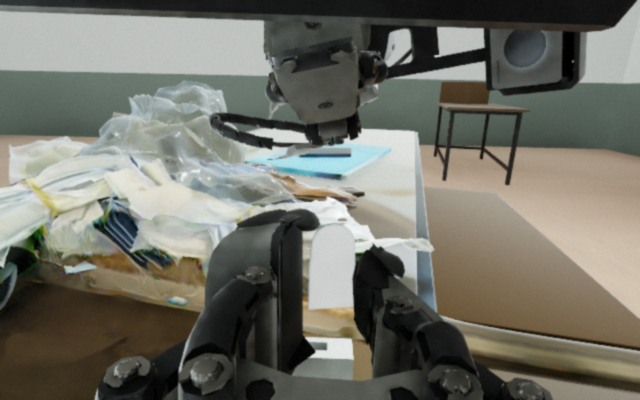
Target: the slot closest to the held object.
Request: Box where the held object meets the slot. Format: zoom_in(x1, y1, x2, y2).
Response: zoom_in(210, 170, 440, 400)
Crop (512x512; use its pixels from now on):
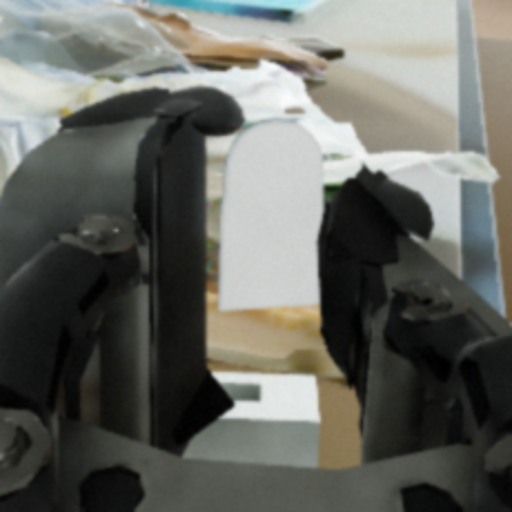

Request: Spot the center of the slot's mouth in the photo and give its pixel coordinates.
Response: (206, 390)

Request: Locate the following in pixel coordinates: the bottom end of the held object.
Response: (269, 306)

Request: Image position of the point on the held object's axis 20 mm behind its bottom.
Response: (272, 208)

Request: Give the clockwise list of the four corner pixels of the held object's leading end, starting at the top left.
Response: (217, 306), (318, 300), (320, 305), (218, 312)

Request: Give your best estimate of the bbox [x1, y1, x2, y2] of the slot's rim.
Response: [148, 380, 261, 402]

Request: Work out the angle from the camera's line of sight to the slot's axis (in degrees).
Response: 51

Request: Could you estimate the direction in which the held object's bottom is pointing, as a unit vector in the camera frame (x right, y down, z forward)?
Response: [-0.03, 0.97, 0.25]

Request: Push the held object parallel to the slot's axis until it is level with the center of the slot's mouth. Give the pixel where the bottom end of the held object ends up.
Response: (265, 423)

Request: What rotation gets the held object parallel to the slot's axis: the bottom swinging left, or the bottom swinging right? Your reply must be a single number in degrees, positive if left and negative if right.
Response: 0

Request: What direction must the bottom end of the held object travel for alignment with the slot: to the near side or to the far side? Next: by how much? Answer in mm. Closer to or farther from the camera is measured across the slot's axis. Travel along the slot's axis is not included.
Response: 9.1 mm to the far side

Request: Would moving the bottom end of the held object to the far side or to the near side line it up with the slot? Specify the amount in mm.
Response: 9.1 mm to the far side

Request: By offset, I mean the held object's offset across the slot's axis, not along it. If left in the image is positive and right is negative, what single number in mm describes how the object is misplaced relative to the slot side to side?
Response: -12.1 mm

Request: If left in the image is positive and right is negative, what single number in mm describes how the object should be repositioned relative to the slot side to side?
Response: +12.1 mm

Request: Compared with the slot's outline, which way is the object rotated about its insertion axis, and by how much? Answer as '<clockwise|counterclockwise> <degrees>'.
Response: counterclockwise 11

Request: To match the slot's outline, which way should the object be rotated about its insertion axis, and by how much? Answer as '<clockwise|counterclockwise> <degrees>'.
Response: clockwise 11

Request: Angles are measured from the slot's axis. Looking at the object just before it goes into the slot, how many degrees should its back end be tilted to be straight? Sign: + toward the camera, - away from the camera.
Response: +3°

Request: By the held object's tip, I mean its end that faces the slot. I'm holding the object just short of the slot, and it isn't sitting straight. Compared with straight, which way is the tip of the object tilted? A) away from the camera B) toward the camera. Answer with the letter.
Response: B

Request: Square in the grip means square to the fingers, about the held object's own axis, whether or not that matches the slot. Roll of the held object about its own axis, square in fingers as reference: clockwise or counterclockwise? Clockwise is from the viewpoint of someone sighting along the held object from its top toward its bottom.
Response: counterclockwise
